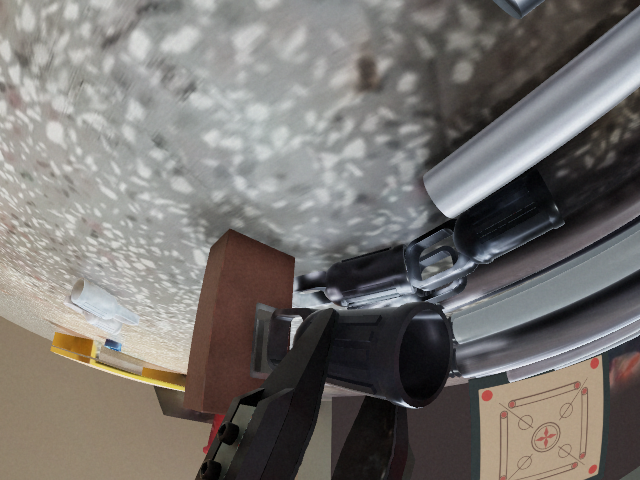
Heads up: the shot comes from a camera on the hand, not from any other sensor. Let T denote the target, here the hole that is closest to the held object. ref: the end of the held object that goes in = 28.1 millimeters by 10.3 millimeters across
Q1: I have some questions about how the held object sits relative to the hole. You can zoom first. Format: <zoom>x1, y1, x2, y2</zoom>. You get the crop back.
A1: <zoom>190, 140, 450, 400</zoom>
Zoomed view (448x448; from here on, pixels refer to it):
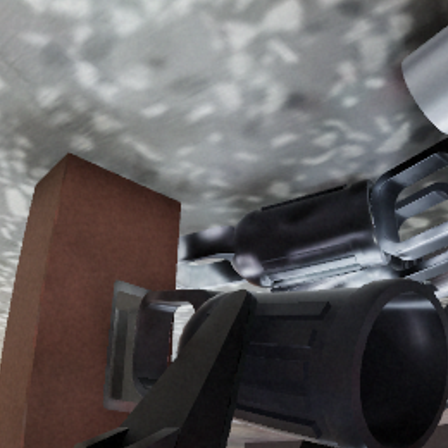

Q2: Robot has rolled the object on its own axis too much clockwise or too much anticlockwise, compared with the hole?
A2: anticlockwise

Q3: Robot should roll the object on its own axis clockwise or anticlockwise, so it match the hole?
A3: clockwise

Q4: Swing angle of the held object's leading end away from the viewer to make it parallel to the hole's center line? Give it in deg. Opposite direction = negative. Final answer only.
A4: -10

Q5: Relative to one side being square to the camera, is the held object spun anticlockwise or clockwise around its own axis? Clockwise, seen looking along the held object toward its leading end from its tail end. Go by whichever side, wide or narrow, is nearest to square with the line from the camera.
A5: anticlockwise

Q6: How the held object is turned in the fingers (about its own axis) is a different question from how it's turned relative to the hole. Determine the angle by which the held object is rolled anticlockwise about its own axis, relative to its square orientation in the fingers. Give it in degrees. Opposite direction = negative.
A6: 27

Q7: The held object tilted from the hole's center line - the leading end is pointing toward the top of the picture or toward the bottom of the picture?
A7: up

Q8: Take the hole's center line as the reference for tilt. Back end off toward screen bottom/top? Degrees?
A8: Toward screen bottom, 12°

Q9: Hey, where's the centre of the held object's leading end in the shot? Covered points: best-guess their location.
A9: (149, 343)

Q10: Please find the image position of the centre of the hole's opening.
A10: (133, 347)

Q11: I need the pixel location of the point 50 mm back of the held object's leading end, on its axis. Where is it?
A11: (271, 362)

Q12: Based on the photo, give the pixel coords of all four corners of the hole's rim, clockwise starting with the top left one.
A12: (117, 290), (156, 301), (149, 404), (107, 398)

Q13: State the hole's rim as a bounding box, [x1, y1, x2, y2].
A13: [107, 290, 156, 404]

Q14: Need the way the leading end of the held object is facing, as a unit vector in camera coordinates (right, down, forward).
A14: [-0.59, 0.20, 0.78]

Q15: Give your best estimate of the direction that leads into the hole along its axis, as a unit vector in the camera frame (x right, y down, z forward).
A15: [-0.67, 0.40, 0.63]

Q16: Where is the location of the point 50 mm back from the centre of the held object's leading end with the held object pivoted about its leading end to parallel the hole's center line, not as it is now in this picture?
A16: (288, 302)

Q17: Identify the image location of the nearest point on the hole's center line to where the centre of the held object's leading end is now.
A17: (148, 343)

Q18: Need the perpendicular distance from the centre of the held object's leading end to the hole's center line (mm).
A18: 0.5 mm
